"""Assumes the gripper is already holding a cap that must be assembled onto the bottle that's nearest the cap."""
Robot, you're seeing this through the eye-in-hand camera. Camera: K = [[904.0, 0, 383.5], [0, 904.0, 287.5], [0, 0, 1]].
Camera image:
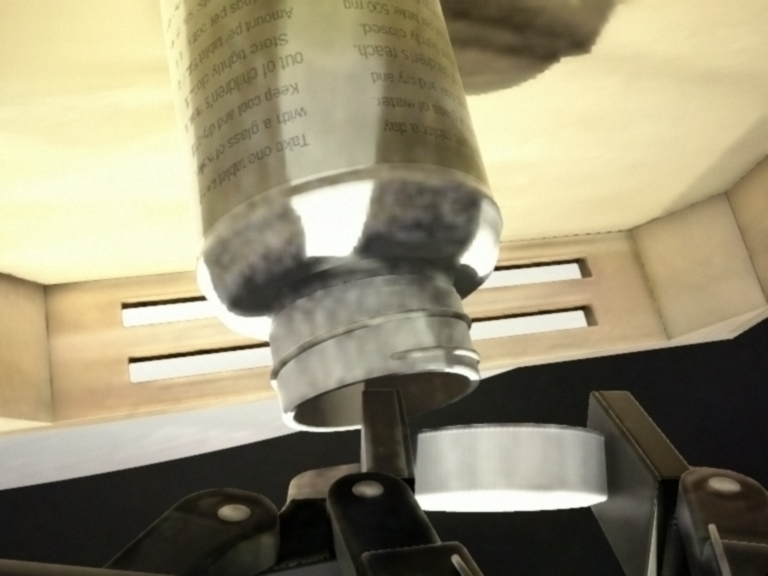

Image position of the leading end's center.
(495, 440)
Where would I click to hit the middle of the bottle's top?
(382, 402)
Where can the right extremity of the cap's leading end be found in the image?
(605, 438)
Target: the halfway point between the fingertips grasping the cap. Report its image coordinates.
(491, 437)
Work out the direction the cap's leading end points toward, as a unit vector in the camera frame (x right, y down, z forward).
[-0.01, -0.95, 0.31]
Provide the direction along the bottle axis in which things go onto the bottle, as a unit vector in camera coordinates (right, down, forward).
[-0.20, -0.91, 0.36]
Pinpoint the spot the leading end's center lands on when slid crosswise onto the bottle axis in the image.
(392, 446)
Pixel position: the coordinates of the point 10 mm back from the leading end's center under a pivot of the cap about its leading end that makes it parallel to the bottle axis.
(509, 494)
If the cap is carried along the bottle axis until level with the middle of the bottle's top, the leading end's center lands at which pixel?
(485, 400)
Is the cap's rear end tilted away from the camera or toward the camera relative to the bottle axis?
away
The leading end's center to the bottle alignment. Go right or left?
left
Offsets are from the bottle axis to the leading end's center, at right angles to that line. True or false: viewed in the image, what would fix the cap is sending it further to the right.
False
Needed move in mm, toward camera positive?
16.4 mm
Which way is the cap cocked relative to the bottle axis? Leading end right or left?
right
